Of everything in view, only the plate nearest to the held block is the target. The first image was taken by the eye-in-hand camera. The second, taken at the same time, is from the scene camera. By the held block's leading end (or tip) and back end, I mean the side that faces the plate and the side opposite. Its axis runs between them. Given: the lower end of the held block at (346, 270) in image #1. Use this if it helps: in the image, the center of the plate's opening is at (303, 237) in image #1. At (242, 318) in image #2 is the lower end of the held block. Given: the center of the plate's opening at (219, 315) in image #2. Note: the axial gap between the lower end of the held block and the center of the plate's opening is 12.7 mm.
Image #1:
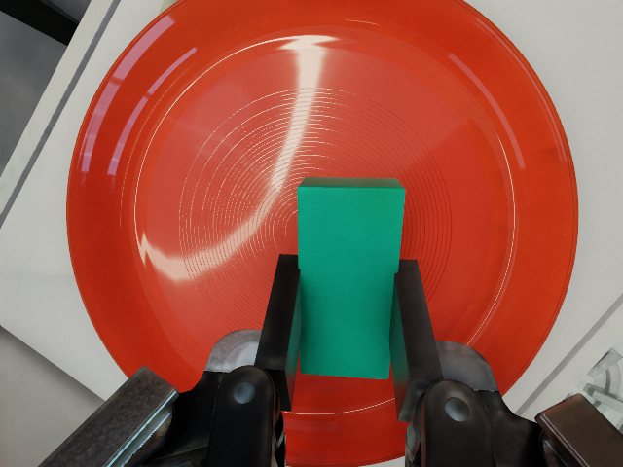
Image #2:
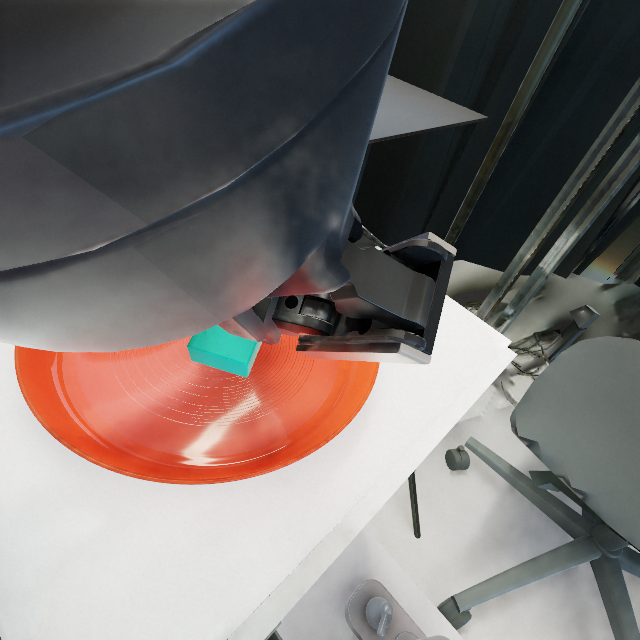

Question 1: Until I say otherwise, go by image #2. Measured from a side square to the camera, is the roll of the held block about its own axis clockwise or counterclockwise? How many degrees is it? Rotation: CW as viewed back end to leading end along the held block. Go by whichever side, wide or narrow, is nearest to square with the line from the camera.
Clockwise, 23°

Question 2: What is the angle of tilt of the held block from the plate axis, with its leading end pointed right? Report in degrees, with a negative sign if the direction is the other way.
4

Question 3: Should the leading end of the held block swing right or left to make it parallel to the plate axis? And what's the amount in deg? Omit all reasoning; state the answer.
Left, 4°

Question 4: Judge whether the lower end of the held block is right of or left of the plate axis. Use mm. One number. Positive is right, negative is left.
12.1

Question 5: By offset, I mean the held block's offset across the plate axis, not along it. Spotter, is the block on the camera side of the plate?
Yes

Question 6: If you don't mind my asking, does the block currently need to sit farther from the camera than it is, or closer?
farther

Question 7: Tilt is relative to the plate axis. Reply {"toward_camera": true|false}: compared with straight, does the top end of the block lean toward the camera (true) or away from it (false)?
{"toward_camera": true}

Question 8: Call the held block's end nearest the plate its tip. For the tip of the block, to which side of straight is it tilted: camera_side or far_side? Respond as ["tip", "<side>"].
["tip", "far_side"]
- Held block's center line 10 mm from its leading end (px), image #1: (346, 284)
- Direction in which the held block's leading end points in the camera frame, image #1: [0.10, -0.33, 0.94]
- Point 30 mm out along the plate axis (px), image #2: (220, 273)
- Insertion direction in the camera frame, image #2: [-0.21, 0.69, 0.69]
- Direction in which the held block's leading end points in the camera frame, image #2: [-0.15, 0.53, 0.83]
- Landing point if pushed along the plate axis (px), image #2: (241, 334)
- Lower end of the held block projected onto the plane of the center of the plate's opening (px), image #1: (346, 262)
